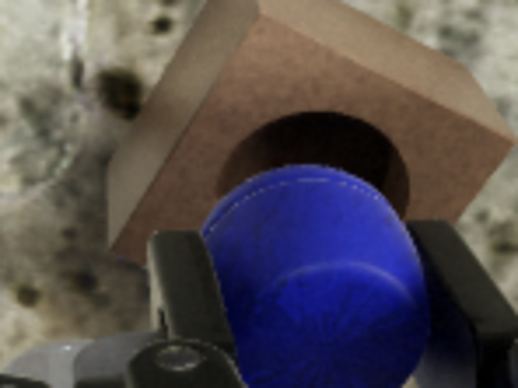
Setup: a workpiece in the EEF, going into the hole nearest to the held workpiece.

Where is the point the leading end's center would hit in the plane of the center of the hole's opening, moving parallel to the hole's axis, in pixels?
x=275, y=176
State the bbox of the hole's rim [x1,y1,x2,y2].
[214, 111, 409, 280]
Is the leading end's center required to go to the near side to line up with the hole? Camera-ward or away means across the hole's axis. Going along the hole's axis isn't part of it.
no
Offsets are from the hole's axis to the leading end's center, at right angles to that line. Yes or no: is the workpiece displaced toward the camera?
Yes
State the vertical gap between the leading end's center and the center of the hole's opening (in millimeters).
21.6 mm
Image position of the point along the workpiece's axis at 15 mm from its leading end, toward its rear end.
x=313, y=309
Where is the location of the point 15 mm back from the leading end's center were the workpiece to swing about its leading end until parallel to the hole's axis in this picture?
x=312, y=308
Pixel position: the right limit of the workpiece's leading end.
x=394, y=220
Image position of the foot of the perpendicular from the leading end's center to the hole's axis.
x=335, y=271
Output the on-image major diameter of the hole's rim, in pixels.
197 px
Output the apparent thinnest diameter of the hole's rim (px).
167 px
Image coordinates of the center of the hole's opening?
x=311, y=198
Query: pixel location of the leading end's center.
x=295, y=248
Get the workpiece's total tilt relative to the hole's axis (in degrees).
1 degree
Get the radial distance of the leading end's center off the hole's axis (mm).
7.4 mm
